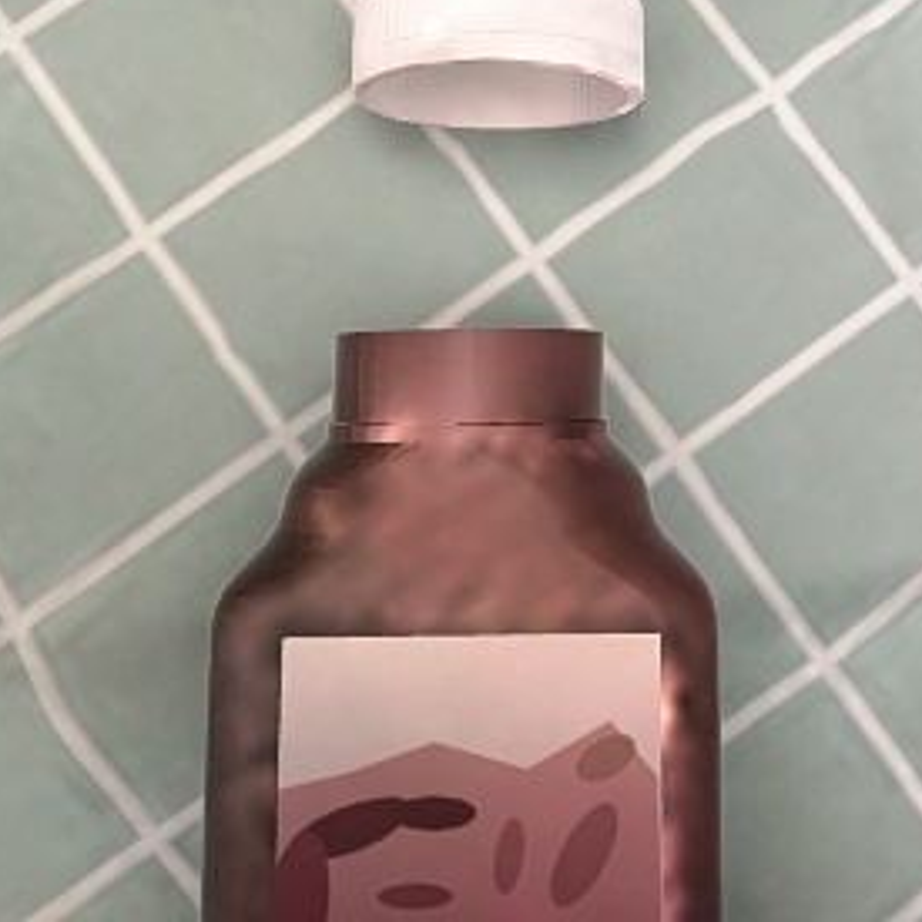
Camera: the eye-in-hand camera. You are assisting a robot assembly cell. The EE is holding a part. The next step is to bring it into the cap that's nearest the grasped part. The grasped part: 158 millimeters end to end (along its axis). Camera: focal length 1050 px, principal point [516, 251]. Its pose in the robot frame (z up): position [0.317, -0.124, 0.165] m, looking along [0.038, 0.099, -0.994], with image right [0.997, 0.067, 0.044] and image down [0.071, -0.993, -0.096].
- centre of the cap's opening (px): [498, 99]
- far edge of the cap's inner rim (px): [496, 127]
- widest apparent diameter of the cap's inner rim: 262 px
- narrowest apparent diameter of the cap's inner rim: 63 px
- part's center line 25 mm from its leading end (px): [470, 522]
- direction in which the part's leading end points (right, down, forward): [-0.01, -0.99, 0.12]
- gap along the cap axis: 33 mm
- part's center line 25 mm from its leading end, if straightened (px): [467, 522]
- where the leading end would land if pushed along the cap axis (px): [472, 94]
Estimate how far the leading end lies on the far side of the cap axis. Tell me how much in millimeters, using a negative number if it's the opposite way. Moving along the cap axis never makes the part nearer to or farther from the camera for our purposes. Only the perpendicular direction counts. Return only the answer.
-2
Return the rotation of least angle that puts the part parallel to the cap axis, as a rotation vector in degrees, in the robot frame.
[1, 0, -1]
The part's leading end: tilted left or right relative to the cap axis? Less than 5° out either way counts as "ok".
ok
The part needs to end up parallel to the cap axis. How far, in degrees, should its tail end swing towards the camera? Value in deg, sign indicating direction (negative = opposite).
-1
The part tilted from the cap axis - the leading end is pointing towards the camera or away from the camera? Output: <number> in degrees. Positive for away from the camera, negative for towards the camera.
1
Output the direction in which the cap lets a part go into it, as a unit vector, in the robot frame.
[-0.06, 1.00, 0.00]
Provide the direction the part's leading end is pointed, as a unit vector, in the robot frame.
[-0.07, 1.00, -0.02]
